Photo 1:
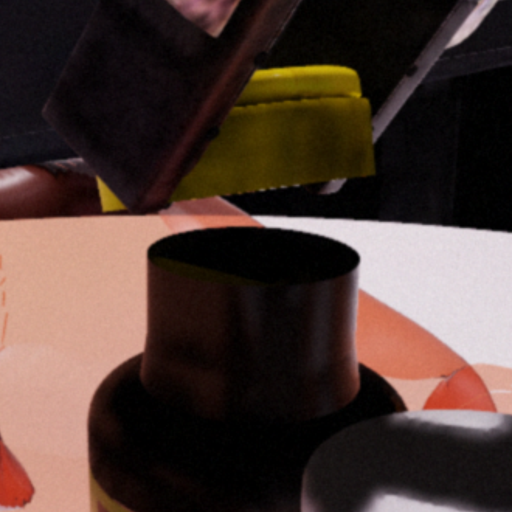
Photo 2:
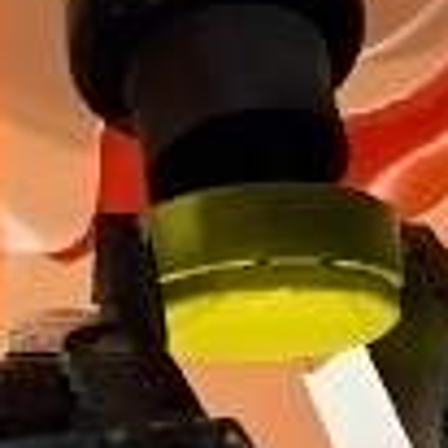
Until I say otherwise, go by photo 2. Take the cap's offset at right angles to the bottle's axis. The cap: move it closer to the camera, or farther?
Closer
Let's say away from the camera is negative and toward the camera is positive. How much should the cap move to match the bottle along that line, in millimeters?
+2.4 mm
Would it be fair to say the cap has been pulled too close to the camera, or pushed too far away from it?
pushed
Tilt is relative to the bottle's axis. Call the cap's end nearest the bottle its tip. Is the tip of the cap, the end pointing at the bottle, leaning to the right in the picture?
Yes
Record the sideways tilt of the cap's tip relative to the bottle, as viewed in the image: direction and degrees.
Right, 9°
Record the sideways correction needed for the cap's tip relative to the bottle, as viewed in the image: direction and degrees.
Left, 9°
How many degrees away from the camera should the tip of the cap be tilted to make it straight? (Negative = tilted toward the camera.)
13°
